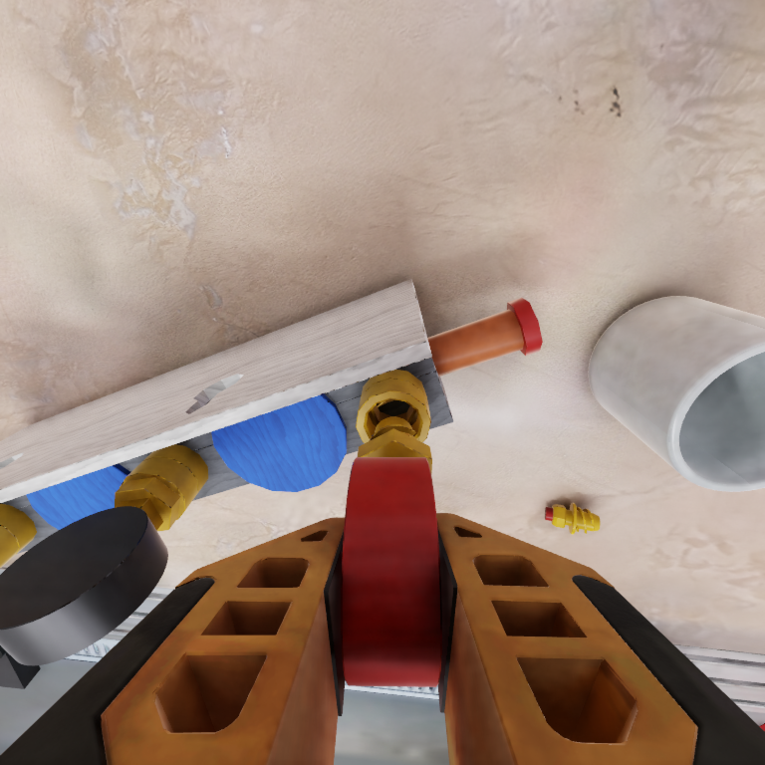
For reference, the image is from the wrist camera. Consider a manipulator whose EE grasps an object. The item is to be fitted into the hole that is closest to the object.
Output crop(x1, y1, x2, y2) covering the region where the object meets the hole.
crop(330, 370, 500, 540)
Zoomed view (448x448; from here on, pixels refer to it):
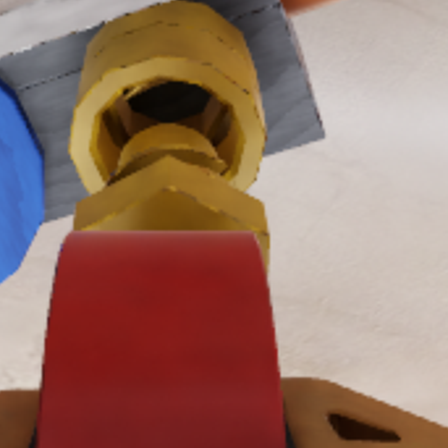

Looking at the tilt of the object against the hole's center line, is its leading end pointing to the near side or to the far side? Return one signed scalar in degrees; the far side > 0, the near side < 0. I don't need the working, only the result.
1.4

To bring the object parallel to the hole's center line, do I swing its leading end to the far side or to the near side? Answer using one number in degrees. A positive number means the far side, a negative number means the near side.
-1.4

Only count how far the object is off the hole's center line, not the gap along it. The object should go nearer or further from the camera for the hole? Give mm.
Nearer, 2.8 mm.

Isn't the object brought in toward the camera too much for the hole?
No
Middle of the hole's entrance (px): (166, 144)
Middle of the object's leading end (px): (168, 161)
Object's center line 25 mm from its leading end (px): (170, 263)
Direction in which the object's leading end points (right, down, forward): [0.02, -0.39, 0.92]

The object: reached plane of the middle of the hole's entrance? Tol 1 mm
Yes
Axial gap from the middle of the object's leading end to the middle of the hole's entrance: 0.2 mm
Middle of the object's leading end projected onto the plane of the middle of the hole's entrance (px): (168, 161)
